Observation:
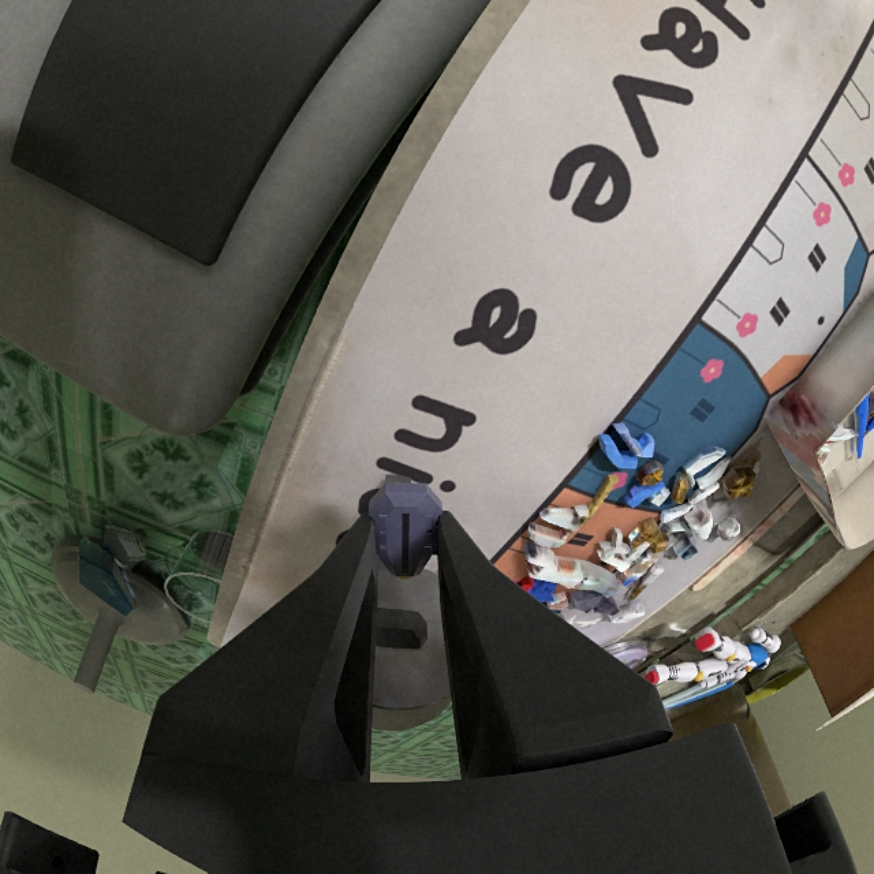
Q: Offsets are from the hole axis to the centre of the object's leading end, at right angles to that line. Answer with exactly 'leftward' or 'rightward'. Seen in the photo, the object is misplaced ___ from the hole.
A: leftward
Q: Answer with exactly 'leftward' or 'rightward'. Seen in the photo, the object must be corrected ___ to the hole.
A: rightward
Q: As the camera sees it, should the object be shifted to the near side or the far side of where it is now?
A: the far side
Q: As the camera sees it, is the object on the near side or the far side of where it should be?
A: the near side
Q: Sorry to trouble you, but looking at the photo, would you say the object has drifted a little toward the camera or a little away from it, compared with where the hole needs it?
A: toward
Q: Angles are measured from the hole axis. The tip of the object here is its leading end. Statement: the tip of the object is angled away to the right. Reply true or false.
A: true
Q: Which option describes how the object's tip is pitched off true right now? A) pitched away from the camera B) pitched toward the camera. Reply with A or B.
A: B
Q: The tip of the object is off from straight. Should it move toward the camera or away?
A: away
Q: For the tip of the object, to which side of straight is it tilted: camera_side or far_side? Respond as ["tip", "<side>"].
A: ["tip", "camera_side"]
